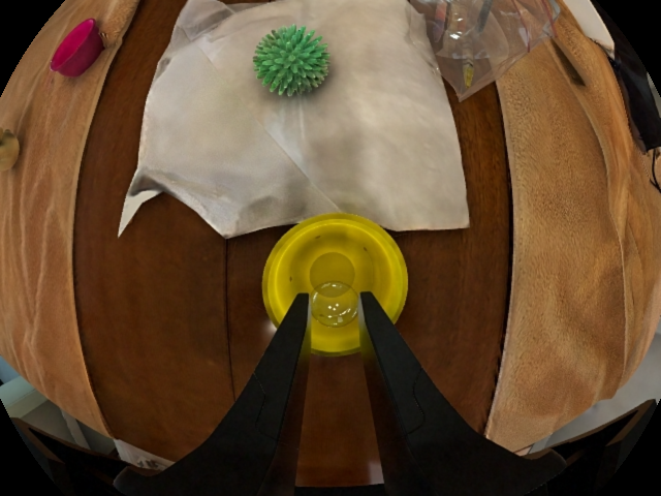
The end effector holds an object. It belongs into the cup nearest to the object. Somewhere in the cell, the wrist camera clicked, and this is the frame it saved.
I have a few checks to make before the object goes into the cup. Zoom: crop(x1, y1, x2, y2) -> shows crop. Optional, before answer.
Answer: crop(180, 190, 470, 480)
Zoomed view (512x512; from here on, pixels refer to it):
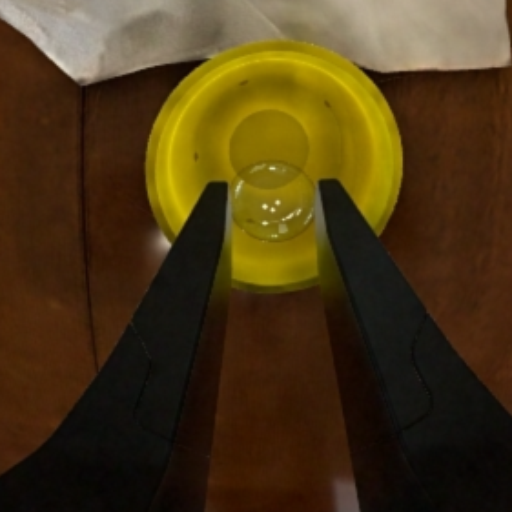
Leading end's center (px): [272, 196]
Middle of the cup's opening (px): [276, 174]
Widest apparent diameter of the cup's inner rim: 240 px
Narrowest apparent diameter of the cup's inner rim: 230 px
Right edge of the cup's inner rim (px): [395, 170]
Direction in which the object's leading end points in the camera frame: [-0.07, -0.21, 0.98]
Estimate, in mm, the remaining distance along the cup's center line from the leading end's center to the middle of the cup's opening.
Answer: Hard to tell from nearly end-on: probably 0 to 6 mm. A look from the side would settle it.
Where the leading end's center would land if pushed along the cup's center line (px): [271, 192]
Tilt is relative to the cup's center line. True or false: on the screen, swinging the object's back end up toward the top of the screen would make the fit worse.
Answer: False
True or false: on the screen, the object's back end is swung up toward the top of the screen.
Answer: False
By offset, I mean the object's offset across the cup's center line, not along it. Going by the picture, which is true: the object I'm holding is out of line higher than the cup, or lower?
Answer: lower
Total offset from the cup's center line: 4.4 mm
